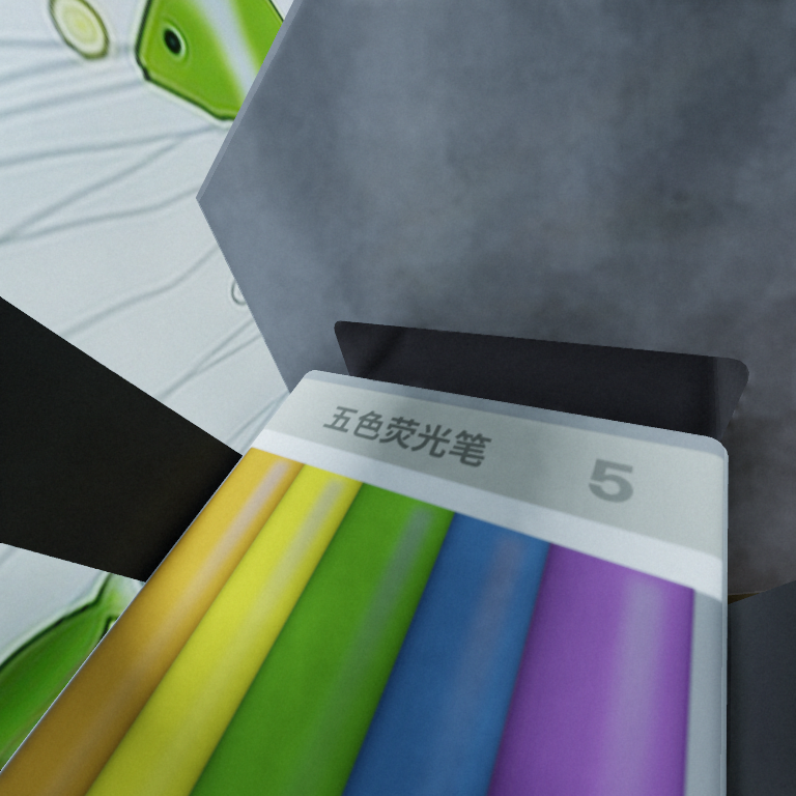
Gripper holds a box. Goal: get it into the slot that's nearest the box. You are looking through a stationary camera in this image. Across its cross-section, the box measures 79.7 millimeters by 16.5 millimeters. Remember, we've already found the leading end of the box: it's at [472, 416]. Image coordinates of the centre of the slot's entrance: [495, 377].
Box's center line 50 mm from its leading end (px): [352, 692]
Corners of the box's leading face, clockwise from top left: [309, 365], [729, 433], [700, 487], [334, 406]
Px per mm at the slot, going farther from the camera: 3.3
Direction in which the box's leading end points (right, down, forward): [0.43, -0.74, 0.52]
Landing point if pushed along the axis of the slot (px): [494, 374]
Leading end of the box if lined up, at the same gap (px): [474, 418]
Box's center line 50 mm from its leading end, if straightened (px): [337, 681]

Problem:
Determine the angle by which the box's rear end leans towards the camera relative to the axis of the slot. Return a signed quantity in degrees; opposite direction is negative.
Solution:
-8

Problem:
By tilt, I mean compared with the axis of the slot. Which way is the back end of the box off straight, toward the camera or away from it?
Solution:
Away from the camera, by 8°.

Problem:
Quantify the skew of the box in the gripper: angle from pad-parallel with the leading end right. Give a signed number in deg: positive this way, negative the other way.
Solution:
1

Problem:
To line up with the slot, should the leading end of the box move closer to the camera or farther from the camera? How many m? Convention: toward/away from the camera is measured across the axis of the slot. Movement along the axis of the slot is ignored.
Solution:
Farther, 0.0006 m

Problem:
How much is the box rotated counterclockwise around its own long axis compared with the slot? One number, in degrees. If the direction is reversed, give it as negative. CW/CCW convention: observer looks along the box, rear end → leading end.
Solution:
1
